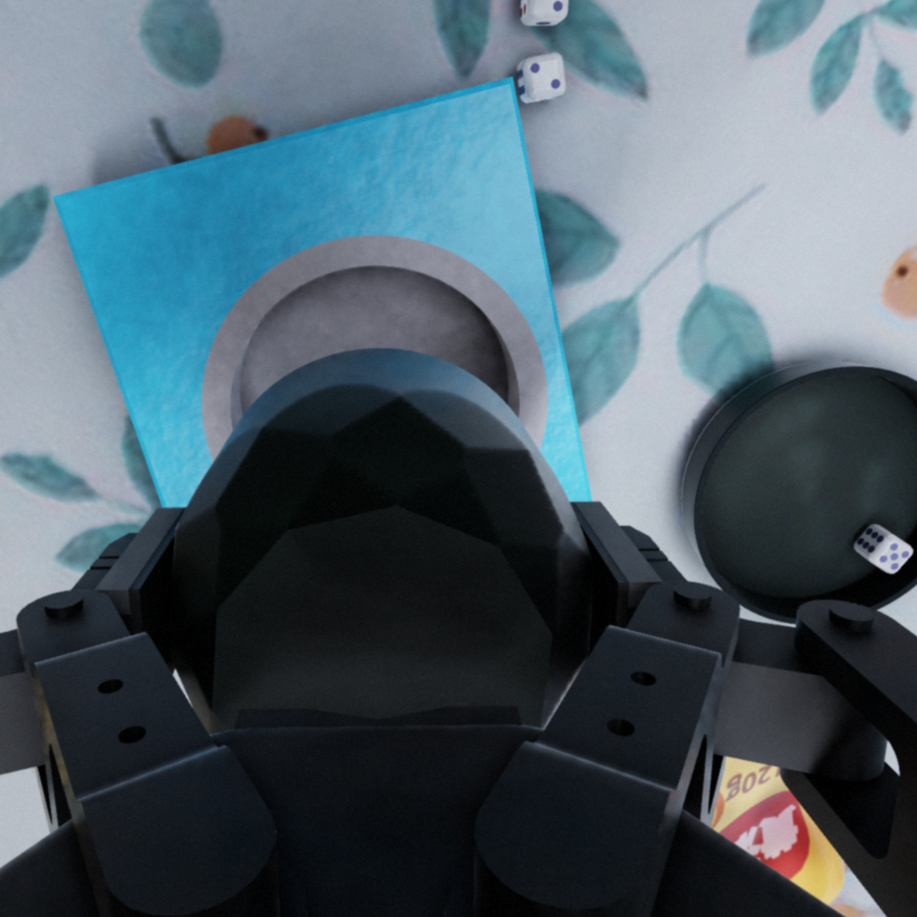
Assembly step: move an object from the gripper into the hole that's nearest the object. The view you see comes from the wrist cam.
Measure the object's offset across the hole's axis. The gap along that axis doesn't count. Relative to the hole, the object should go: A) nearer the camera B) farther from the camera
A

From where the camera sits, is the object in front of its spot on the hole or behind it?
behind

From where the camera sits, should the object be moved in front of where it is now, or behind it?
in front

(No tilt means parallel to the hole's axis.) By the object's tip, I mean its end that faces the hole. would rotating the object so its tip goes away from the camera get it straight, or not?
no

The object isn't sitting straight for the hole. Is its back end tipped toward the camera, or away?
Toward

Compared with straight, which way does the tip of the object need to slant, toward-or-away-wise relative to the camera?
Toward the camera
